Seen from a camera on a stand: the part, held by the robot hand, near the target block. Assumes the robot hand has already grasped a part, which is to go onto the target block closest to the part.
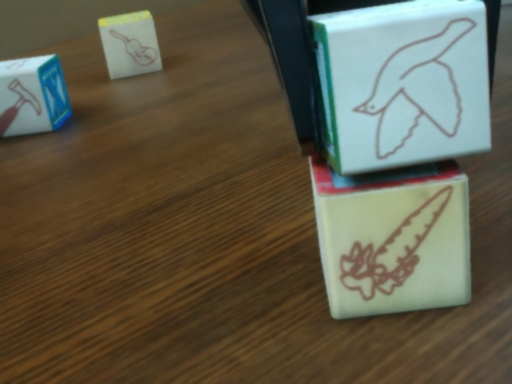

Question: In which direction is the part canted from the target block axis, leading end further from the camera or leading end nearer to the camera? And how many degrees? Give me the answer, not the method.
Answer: nearer, 6.0 deg
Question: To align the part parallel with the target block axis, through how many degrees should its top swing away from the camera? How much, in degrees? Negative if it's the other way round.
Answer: -6.0
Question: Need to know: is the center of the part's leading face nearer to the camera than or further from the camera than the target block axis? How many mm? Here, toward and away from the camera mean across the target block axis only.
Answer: further, 1 mm
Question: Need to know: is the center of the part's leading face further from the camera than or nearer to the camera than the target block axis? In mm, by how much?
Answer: further, 1 mm
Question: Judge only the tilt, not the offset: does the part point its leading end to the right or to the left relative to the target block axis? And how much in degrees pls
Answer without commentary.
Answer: right, 0.6 deg
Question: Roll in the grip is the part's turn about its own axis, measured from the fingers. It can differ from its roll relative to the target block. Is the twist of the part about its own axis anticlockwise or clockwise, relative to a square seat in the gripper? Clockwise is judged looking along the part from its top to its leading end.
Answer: anticlockwise
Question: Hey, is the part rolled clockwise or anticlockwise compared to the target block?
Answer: anticlockwise
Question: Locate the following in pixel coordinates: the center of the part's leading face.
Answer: [395, 150]
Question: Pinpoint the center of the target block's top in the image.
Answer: [381, 161]
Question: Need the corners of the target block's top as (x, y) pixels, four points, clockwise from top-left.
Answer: [307, 147], [435, 130], [471, 178], [317, 198]
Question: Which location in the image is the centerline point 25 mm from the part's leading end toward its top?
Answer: [386, 32]
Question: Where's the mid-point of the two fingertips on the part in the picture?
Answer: [390, 143]
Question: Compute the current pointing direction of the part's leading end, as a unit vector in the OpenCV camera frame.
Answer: [0.13, 0.95, 0.29]
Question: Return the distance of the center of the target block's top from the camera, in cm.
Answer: 15.6 cm
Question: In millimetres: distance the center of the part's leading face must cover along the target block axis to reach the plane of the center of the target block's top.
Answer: 2 mm
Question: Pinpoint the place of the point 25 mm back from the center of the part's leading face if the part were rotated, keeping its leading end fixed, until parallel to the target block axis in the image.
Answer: [387, 34]
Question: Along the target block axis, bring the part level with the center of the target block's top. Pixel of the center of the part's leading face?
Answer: [396, 159]
